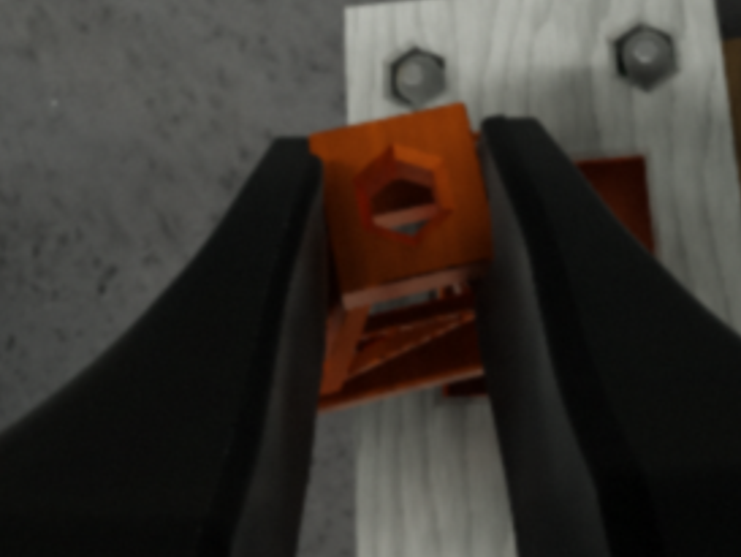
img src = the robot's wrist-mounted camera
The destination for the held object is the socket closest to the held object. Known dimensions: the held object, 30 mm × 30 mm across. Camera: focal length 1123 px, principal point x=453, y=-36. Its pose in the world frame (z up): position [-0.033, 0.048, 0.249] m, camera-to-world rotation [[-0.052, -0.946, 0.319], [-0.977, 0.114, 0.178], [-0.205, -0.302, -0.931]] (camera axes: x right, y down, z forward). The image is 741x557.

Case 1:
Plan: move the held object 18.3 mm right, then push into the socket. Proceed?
Not yet. Tilt the held object's tail end 14° left and 9° down in the image, pivoting on its leading end. Roll it 11° clockwise, as seen from its tail end. Then make that move, and slide it straight in.
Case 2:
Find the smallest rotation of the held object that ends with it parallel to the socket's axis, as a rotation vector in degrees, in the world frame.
[-15, -8, 0]
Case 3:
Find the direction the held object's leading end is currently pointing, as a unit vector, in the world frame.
[-0.14, 0.26, -0.96]
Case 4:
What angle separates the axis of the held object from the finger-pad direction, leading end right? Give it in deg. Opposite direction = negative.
0
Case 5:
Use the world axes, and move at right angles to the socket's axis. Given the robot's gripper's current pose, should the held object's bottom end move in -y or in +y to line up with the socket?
-y
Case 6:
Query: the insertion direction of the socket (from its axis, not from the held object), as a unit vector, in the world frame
[0.00, 0.00, -1.00]
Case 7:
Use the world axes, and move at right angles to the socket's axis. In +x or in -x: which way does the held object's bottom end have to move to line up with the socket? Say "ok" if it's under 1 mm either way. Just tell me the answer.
ok
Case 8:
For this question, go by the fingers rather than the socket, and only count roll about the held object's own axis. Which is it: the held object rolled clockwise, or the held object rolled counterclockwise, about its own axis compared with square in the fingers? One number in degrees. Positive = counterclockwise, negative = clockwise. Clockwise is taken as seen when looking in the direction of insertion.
+11
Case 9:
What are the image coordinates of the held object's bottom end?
x=401, y=274
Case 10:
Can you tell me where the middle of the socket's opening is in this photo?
x=543, y=274
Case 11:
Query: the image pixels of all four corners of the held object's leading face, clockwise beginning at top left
x=273, y=192, x=481, y=146, x=537, y=361, x=311, y=417
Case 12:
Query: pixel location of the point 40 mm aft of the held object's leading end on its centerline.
x=403, y=196
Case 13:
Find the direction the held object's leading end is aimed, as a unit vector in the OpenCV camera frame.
[-0.05, 0.45, 0.89]
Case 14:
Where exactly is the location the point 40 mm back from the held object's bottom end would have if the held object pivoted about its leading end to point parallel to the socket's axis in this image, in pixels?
x=304, y=256
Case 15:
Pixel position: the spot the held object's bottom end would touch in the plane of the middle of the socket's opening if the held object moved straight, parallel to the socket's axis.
x=416, y=277
